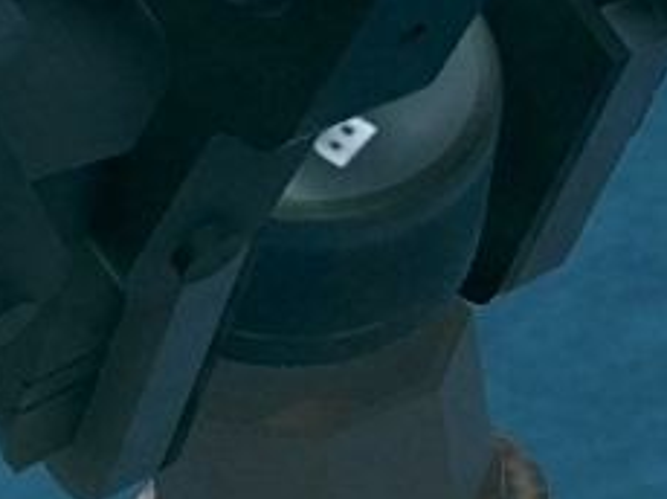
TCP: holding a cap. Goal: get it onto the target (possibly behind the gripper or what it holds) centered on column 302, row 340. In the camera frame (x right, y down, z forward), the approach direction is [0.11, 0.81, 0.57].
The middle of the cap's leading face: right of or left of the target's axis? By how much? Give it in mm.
0.6 mm left
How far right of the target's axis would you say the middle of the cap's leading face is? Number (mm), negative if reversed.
-0.6
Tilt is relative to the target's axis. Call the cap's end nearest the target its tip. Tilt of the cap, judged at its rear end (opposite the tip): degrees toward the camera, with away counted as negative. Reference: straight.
18.9°
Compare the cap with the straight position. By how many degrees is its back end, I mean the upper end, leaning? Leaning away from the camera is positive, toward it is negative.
-18.9°
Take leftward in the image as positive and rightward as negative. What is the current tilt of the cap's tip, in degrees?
12.3°
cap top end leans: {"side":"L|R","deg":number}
{"side":"R","deg":12.3}
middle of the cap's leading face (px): (271, 201)
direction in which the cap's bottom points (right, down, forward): [-0.15, 0.61, 0.78]
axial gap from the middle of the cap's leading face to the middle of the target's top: 12.5 mm
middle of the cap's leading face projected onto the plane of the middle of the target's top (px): (294, 343)
